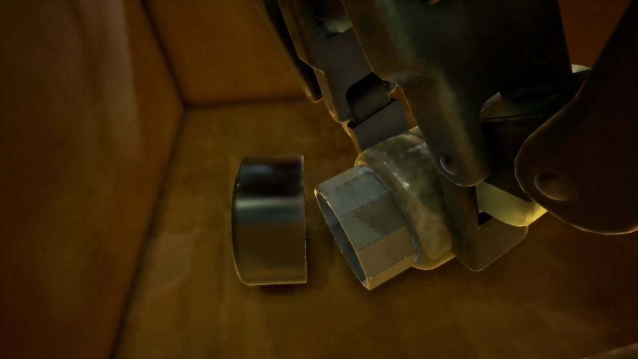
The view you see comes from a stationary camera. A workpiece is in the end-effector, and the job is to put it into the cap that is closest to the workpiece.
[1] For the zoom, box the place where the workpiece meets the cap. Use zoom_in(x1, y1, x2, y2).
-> zoom_in(210, 19, 550, 359)
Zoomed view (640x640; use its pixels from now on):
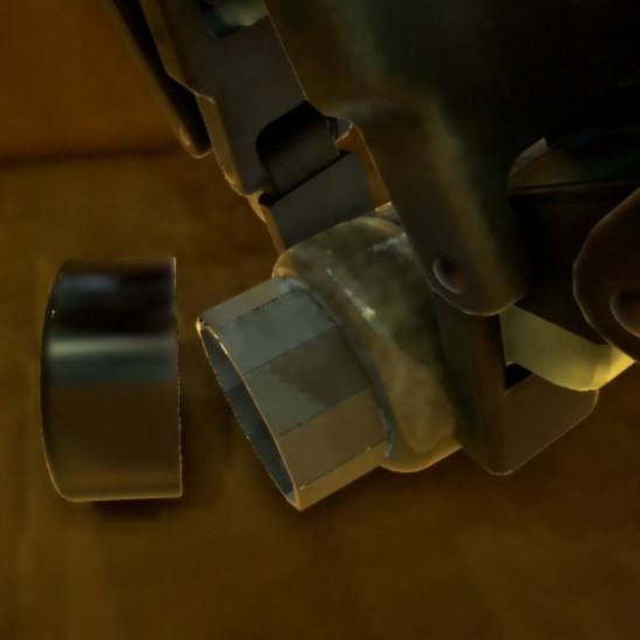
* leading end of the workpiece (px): (243, 409)
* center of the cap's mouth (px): (178, 372)
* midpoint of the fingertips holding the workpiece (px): (419, 367)
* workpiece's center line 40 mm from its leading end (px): (424, 312)
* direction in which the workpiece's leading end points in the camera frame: [-0.89, 0.44, -0.14]
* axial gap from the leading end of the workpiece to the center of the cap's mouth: 12 mm
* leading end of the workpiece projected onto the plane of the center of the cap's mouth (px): (179, 412)
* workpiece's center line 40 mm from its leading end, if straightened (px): (457, 401)
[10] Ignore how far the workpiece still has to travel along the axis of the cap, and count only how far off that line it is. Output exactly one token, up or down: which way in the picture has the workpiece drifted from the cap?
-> down
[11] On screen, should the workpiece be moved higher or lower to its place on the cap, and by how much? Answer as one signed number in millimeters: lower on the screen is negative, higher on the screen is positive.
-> +7 mm
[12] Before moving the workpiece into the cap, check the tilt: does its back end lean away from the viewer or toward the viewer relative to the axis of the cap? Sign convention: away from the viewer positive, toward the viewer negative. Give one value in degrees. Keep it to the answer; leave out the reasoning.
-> 1
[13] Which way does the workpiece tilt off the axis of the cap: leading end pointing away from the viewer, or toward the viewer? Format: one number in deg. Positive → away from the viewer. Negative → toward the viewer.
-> -1
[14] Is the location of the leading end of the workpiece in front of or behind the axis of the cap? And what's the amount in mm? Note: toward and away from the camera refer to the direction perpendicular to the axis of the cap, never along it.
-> Unclear from this view: probably between 21 mm in front and 3 mm behind. I'd look again from closer, or from another side.
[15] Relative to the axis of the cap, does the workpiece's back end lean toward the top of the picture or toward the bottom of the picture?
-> up
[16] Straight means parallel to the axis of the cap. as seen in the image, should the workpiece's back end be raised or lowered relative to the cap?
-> it should be lowered.
